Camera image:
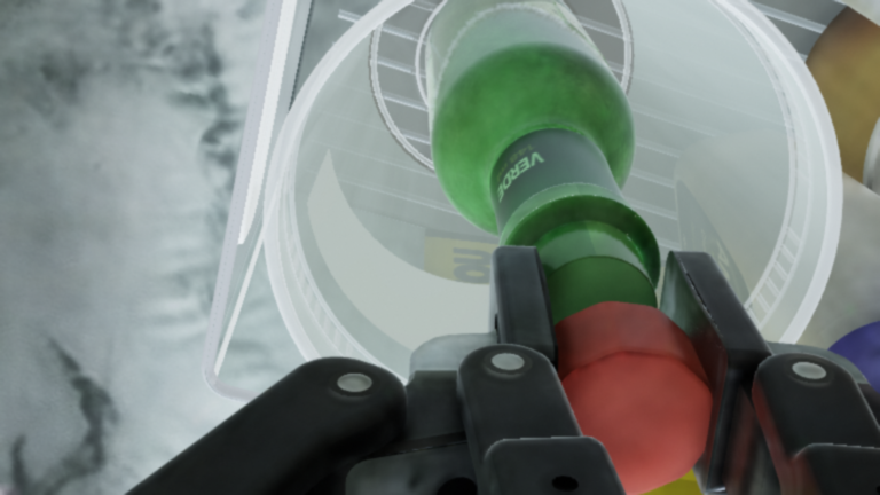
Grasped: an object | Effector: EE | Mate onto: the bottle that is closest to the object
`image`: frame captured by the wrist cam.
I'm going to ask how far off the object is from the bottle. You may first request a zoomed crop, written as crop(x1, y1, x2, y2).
crop(460, 180, 770, 490)
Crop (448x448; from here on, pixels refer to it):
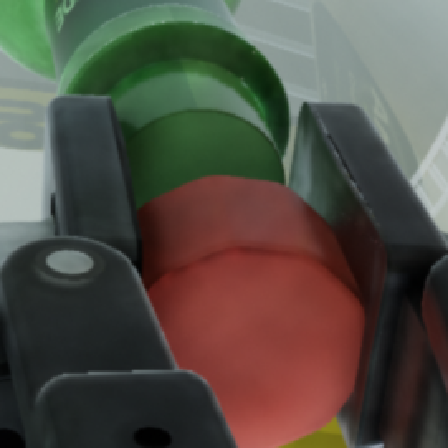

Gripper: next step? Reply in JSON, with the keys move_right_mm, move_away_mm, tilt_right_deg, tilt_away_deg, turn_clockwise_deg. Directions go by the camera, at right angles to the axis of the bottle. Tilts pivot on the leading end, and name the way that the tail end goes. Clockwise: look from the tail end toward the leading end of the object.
{"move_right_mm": 0.0, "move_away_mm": -2.1, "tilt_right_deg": 0, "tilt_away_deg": 2, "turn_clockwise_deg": 0}

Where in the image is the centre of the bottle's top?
(194, 193)

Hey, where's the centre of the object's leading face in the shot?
(221, 276)

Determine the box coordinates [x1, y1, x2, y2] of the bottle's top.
[102, 110, 286, 273]

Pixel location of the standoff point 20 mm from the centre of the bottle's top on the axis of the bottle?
(226, 290)

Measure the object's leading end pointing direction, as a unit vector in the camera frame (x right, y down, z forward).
[-0.01, -0.40, 0.92]

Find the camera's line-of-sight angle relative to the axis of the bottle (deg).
30°

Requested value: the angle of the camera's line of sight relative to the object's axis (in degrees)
32°

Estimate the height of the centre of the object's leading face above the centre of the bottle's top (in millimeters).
14.2 mm

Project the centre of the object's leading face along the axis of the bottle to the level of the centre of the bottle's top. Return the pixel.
(199, 209)

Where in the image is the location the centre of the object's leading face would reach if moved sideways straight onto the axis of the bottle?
(216, 260)
